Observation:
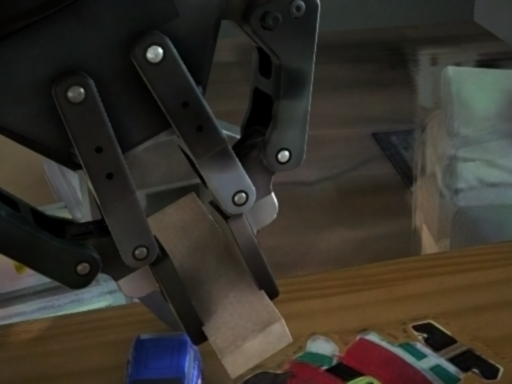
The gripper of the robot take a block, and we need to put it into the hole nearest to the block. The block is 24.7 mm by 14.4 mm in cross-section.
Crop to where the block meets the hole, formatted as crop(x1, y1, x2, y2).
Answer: crop(50, 94, 340, 384)
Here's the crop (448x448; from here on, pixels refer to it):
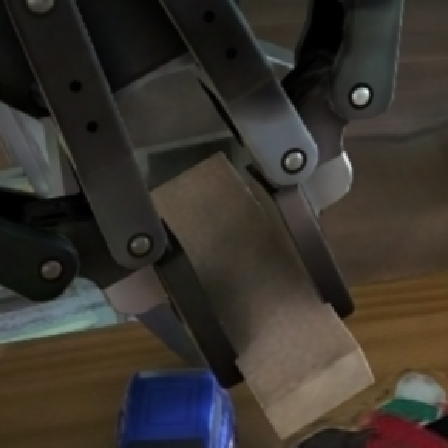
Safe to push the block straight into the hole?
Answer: No. Tilt the block's back end 5.4° left and 13.7° up in the image, pivoting on its leading end. Turn it 20.7° clockwise, as seen from its back end. Shift the block 6 mm right. Then push it straight in.
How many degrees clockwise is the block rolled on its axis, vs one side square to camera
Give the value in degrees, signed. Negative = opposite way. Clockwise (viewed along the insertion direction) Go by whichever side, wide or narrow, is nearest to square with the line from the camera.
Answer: 3.5
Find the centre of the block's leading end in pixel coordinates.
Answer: [188, 191]
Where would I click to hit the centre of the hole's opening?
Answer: [199, 172]
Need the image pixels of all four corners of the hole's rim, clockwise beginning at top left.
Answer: [146, 153], [245, 133], [249, 189], [153, 210]
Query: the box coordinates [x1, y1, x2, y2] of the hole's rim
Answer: [146, 133, 249, 210]
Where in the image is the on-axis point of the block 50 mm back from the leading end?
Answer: [270, 318]
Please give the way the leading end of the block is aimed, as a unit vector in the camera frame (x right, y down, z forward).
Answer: [-0.46, -0.57, 0.68]
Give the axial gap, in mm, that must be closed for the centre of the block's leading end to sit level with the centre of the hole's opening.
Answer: 9 mm
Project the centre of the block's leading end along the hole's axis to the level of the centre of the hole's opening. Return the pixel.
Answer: [179, 177]
